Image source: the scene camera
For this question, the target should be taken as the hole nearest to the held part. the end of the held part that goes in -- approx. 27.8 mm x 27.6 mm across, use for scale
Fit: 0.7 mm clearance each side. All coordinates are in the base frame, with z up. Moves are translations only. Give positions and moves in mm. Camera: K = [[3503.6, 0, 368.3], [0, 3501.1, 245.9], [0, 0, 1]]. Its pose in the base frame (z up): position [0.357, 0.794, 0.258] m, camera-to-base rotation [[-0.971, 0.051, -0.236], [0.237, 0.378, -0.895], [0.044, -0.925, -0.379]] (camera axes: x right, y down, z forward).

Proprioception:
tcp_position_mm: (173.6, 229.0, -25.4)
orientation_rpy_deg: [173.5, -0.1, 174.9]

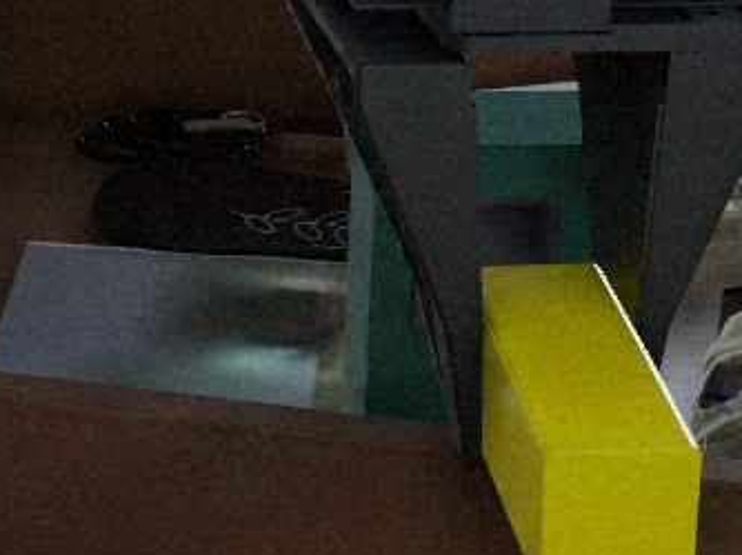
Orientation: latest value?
[173.5, -0.1, 174.9]
